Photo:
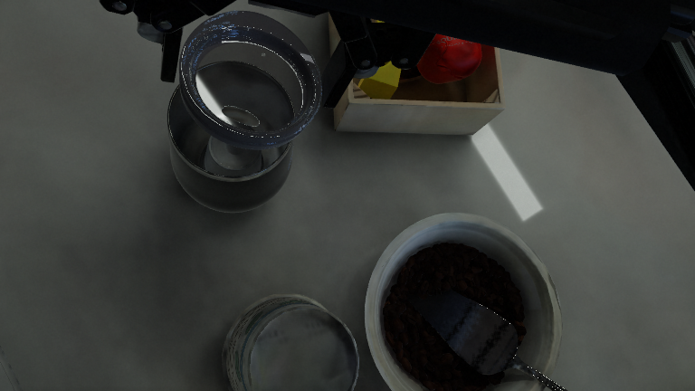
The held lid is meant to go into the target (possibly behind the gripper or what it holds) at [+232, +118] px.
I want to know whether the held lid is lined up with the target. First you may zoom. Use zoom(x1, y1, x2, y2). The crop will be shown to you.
zoom(90, 0, 400, 310)
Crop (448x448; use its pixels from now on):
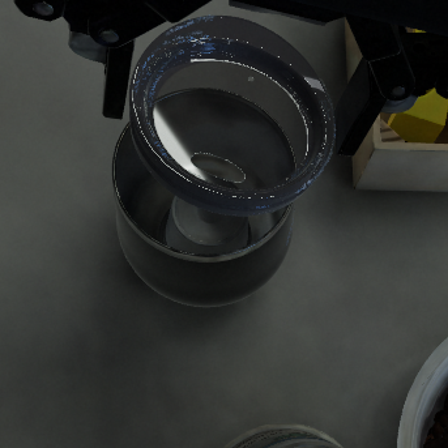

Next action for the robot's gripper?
Tilt the held lid's top 10° left and 12° toward the camera, pivoting on its bottom. Shift the held lid 8.5 mm left and 1.2 mm away from the camera. Then guide it straight in.

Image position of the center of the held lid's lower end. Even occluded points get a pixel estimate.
(229, 134)

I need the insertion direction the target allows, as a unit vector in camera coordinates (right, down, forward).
[-0.20, 0.24, 0.95]

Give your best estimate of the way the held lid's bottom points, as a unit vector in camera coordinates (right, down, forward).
[-0.36, 0.42, 0.83]

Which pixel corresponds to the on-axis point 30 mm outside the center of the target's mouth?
(207, 142)

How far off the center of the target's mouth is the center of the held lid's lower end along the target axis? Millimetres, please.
41.5 mm

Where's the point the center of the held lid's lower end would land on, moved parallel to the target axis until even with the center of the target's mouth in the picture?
(226, 174)

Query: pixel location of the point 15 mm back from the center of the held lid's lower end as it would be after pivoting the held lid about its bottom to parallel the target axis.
(230, 117)

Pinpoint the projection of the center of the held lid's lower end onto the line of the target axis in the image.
(207, 129)
